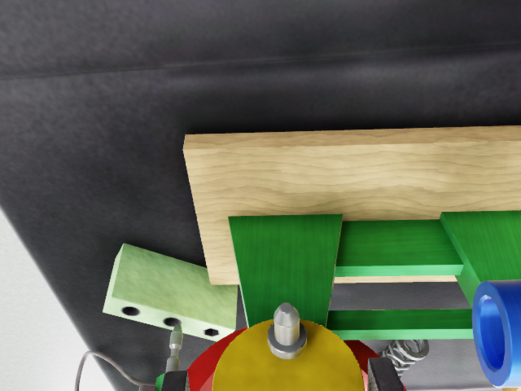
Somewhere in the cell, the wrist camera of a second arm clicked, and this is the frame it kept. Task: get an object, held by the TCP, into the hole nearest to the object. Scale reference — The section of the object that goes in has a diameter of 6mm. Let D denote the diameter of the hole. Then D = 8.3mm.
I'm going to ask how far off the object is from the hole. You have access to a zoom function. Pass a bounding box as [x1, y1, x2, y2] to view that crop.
[140, 291, 240, 391]
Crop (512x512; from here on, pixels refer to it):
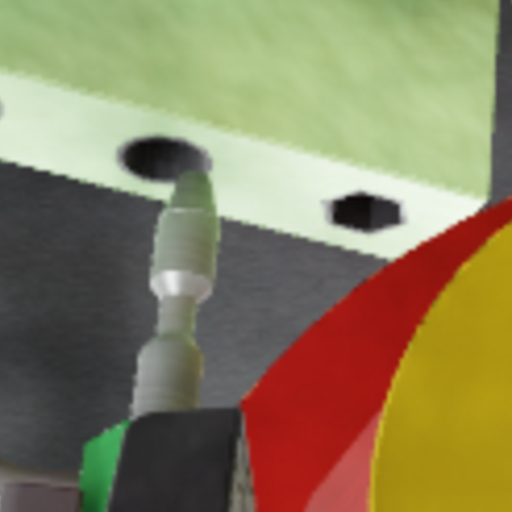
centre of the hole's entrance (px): [163, 160]
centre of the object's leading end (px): [195, 176]
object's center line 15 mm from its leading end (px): [177, 317]
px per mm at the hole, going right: 10.2
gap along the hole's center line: 1.8 mm
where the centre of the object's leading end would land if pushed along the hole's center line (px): [197, 159]
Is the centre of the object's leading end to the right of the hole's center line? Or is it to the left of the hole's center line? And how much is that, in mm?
3.3 mm right
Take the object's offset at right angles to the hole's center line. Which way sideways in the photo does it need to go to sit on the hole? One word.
left
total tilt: 0°
